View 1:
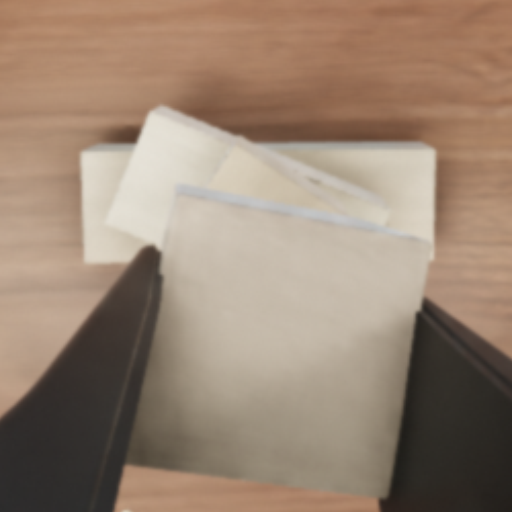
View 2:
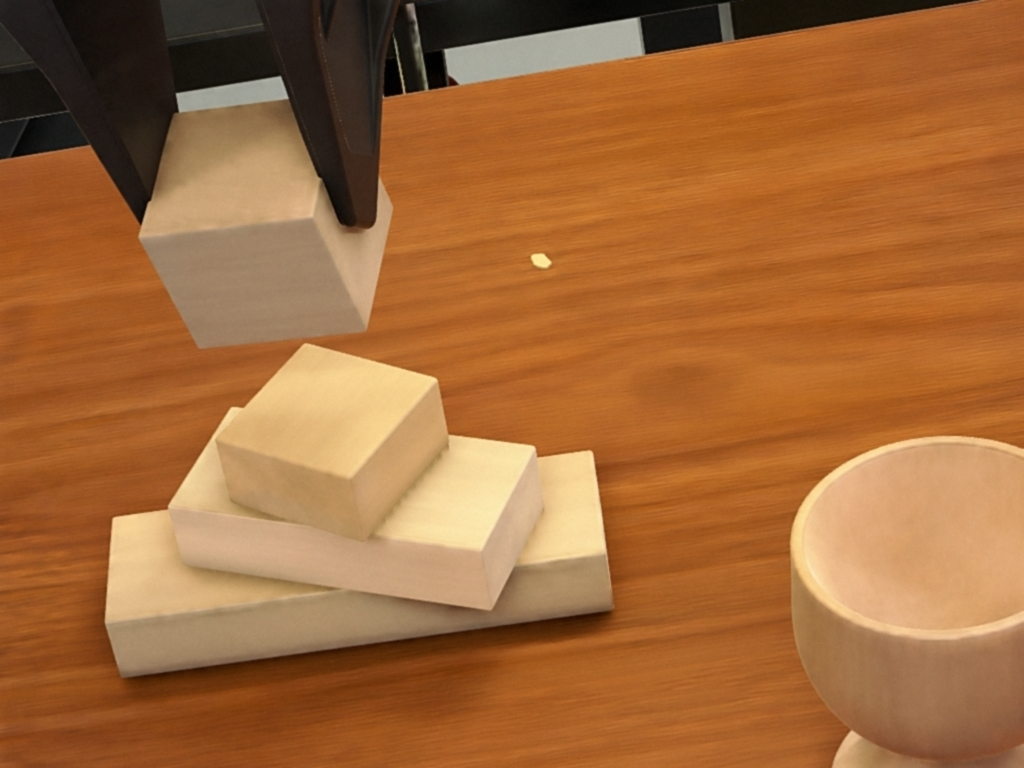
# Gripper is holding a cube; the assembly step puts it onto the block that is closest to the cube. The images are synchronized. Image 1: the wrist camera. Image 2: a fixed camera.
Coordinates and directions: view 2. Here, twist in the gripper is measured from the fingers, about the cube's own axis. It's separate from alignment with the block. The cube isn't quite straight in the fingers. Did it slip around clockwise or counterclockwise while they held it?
It slipped around clockwise, 2 degrees.

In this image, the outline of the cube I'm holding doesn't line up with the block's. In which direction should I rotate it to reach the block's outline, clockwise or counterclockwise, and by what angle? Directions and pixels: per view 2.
Clockwise, 21°.

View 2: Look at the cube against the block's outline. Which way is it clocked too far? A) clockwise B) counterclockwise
B

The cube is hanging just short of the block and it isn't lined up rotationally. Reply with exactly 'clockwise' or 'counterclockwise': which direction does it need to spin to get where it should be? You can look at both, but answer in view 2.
clockwise

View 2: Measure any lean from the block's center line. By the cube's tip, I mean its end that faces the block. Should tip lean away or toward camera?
toward

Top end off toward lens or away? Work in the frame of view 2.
toward

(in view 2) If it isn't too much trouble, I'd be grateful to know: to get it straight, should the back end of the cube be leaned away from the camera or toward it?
Away

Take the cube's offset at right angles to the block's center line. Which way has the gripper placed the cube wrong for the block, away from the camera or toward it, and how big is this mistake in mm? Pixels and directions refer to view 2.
Toward the camera, 0.6 mm.

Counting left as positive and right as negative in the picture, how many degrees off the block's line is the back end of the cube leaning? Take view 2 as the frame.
10°
